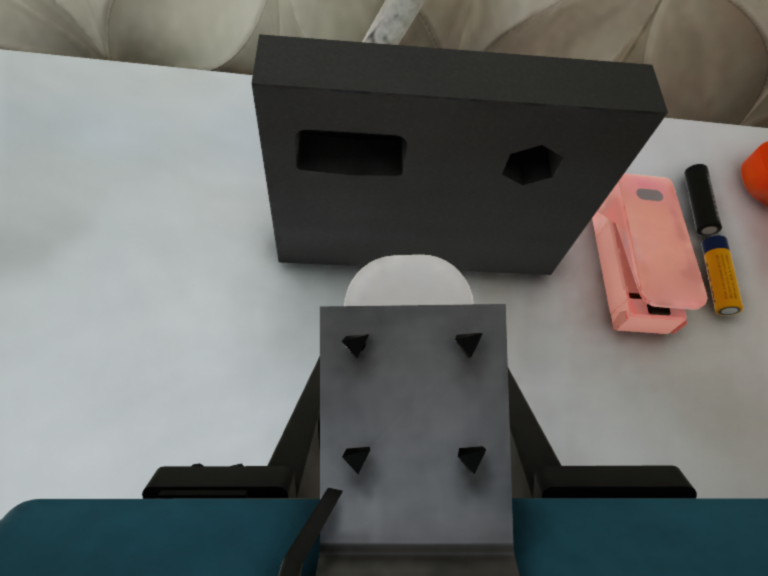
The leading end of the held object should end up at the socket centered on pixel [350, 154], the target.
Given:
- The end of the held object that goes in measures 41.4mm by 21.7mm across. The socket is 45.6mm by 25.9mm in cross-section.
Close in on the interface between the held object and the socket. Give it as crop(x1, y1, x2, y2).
crop(220, 0, 600, 380)
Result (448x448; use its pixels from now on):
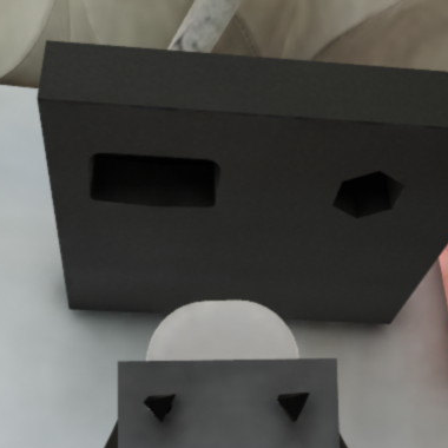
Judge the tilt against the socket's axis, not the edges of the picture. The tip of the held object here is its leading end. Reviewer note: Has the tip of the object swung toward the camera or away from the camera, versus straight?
The tip has swung 15° toward the camera.
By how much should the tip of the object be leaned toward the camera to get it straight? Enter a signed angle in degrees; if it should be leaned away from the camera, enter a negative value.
-15°
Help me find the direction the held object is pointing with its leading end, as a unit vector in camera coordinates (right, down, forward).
[-0.01, -0.98, 0.22]
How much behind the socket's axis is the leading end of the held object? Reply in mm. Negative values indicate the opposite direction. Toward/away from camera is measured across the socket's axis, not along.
-17.0
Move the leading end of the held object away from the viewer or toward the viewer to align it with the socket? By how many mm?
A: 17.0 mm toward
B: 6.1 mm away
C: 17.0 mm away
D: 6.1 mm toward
C
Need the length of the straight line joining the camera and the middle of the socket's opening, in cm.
23.8 cm
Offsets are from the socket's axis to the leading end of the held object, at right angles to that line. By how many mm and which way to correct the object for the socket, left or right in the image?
21.5 mm left
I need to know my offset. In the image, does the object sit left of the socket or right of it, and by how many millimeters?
Right of it, 21.5 mm
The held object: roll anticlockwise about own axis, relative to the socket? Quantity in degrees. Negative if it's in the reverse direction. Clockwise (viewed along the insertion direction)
10
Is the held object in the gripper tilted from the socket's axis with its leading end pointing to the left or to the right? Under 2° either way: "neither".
neither
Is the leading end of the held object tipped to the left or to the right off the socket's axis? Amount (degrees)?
1° left
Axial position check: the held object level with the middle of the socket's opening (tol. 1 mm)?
no
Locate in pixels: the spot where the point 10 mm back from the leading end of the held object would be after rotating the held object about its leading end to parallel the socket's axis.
(222, 337)
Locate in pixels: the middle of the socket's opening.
(154, 182)
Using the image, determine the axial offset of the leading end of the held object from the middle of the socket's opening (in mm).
60.8
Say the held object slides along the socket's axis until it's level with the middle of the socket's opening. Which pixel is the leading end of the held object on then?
(217, 148)
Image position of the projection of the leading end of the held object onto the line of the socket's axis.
(148, 334)
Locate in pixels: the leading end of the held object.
(221, 306)
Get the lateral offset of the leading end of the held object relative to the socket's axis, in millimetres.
27.4
